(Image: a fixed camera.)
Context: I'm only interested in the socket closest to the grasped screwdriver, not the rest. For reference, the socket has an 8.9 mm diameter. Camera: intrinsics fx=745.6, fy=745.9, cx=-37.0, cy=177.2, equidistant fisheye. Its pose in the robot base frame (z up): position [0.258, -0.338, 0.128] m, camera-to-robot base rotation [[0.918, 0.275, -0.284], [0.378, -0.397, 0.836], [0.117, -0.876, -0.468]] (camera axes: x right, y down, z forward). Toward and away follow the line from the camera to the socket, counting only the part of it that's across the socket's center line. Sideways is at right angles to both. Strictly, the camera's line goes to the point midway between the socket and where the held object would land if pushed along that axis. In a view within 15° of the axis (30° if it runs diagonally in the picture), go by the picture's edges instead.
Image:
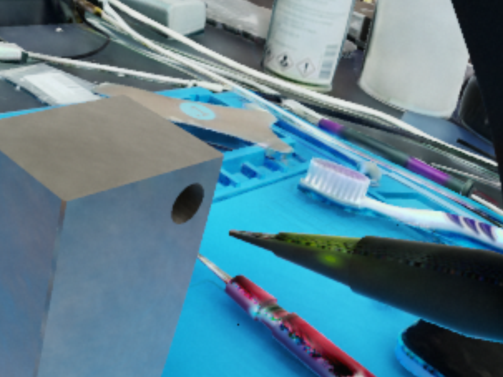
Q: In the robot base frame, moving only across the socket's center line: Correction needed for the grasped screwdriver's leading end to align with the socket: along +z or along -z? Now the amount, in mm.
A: 0 mm
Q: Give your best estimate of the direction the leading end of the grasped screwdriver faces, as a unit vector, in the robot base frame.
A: [-0.75, 0.57, -0.34]
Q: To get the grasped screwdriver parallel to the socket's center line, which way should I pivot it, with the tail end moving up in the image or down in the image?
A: down
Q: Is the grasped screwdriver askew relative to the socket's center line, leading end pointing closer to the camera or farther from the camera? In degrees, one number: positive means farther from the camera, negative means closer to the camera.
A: 11
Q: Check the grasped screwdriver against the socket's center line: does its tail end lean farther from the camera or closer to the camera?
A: closer
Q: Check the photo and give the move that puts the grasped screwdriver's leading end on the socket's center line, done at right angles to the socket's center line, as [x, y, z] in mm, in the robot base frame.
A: [0.2, 0.2, -0.4]
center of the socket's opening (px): (187, 203)
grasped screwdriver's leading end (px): (230, 232)
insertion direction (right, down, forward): [-0.51, -0.46, 0.73]
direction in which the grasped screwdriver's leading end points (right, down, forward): [-0.52, -0.14, 0.85]
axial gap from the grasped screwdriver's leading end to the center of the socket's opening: 11 mm
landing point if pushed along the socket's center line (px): (187, 202)
